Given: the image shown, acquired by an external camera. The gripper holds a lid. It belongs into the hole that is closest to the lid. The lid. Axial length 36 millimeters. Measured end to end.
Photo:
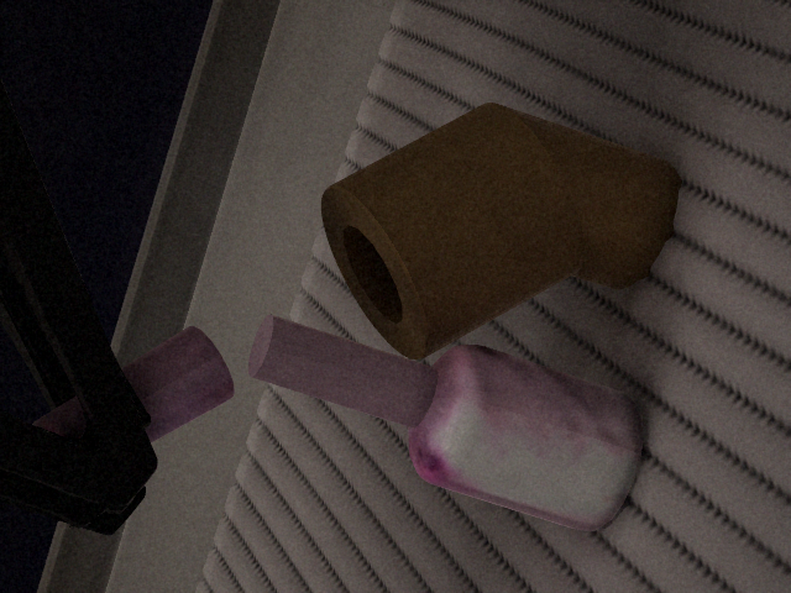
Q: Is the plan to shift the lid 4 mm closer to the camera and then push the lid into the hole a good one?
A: Yes. It's already straight, so go ahead.
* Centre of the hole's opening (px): (372, 274)
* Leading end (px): (214, 360)
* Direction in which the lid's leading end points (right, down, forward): [0.82, -0.48, 0.32]
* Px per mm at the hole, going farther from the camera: 1.6
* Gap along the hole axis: 34 mm
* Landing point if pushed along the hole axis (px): (366, 277)
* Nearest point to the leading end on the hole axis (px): (218, 358)
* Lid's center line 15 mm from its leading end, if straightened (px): (144, 398)
